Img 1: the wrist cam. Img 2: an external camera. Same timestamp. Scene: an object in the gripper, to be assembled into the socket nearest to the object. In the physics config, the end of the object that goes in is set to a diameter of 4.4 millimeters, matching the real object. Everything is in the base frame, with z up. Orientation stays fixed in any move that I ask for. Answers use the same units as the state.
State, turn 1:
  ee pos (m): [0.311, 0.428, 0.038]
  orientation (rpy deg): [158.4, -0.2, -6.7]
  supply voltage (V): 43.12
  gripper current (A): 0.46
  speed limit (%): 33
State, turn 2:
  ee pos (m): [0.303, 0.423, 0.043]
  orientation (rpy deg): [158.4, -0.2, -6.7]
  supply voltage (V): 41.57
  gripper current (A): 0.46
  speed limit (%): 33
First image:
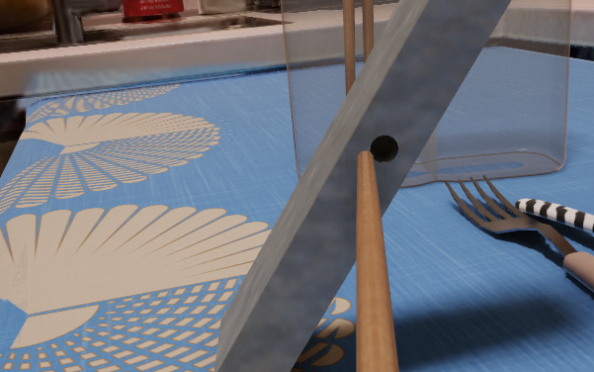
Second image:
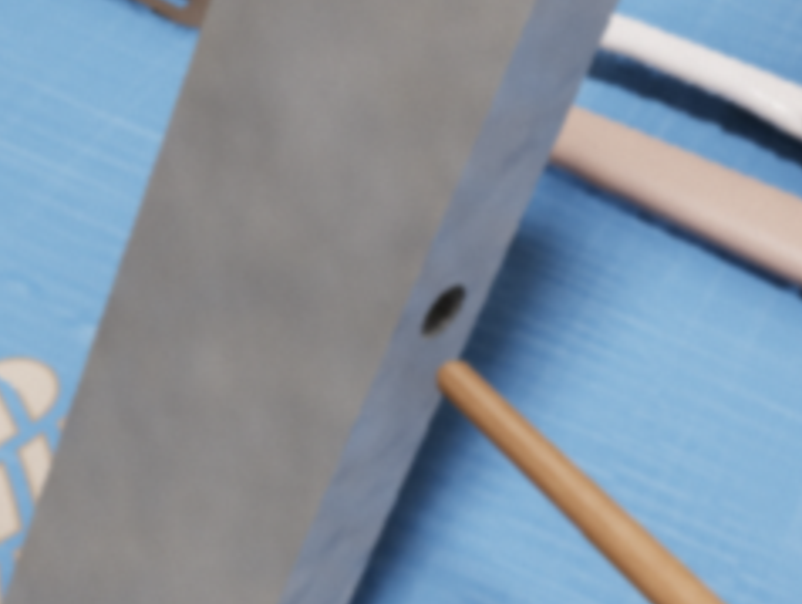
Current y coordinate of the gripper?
0.423 m
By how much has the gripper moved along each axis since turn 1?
[-0.008, -0.005, 0.005]
